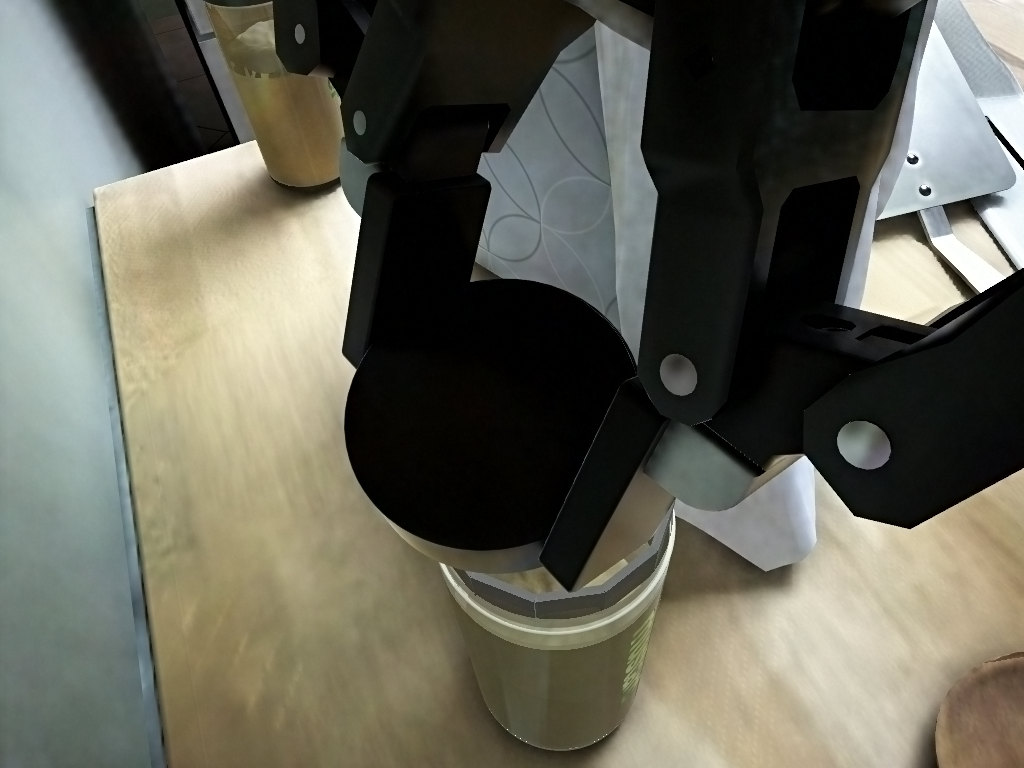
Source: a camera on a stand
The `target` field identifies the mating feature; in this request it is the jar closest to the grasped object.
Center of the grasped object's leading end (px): [501, 433]
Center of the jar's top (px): [550, 482]
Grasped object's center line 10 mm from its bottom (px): [491, 408]
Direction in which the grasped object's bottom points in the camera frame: [0.15, 0.47, 0.87]
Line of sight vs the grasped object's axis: 26°
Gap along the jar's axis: 6.3 mm
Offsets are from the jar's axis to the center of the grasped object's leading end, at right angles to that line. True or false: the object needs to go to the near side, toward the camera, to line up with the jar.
True
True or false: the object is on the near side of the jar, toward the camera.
False
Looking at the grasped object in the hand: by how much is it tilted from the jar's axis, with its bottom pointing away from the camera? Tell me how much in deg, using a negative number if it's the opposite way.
+9
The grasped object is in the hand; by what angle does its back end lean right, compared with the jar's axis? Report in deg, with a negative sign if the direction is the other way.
-6
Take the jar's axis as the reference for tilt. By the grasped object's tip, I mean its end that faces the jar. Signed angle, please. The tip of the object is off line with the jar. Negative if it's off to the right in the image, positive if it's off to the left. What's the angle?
-6°
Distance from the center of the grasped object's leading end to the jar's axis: 10.7 mm
